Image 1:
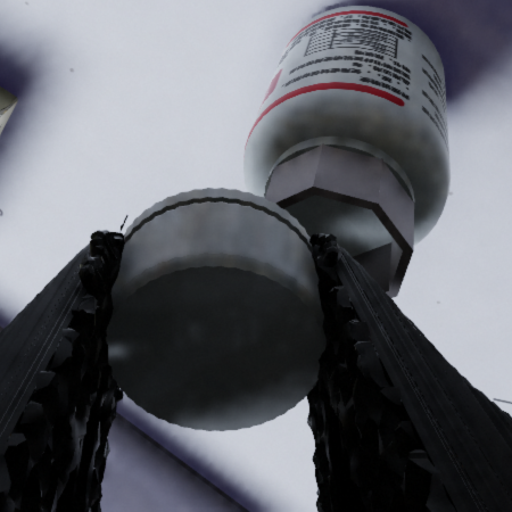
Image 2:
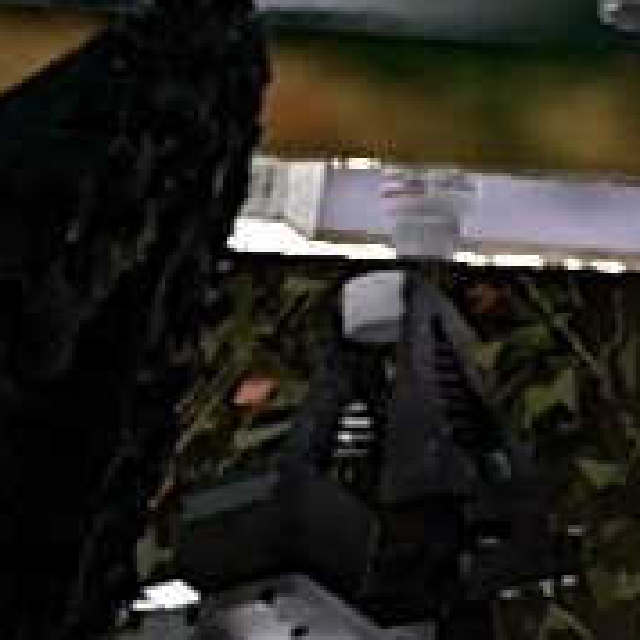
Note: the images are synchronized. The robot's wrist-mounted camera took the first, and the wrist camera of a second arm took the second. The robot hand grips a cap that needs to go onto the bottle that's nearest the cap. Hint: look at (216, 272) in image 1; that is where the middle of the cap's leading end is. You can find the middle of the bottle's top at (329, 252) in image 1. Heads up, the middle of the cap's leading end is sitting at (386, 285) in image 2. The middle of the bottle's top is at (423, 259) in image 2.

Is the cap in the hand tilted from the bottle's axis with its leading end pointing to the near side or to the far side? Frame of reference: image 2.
Far side
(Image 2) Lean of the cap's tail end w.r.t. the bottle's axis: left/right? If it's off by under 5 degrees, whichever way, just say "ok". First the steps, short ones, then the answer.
Leading end at (386, 285)
10 mm back along its center line: (386, 314)
If it were straight, that would be at (382, 315)
The difference has a component of 4.0 px right
At about 2.82 px/mm, that's 4.0 / 2.82 = 1.4 mm
Its tail end leans asin(1.4 / 10) = 8° that way, so its leading end points left
Answer: Right
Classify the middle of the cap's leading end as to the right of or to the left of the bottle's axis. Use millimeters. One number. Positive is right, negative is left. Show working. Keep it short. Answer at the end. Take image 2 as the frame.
Leading end at (386, 285), bottle at (423, 259)
Gap along the axis ≈ 8.7 mm
Pushed straight on, it lands at (389, 260)
Its miss has a component of 34.1 px left
Scale that way ≈ 2.78 px/mm
Offset = 34.1 / 2.78 = 12.3 mm
Answer: -12.3
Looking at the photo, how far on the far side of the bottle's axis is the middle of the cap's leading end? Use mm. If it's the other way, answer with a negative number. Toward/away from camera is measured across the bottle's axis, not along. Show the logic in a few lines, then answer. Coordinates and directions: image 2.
Image 2: leading end at (386, 285), bottle at (423, 259)
Image 1: leading end at (216, 272), bottle at (329, 252)
Let g be the gap along the axis, d the offset away from image 2's camera, and s the offset to the right in image 2
s ≈ -12.3 mm
In image 2 it looks 9.6 mm out along the axis: 0.99 g + 0.11 d = 9.6
In image 1 it looks -15.4 mm across the axis (right is positive): -0.57 d + 0.82 s = -15.4
Solving: g = 8.7 mm, d = 9.3 mm
Answer: 9.3
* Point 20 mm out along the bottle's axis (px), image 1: (310, 360)
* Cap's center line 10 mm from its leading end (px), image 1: (215, 322)
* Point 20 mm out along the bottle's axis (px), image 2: (417, 319)
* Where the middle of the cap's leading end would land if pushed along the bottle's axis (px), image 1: (230, 233)
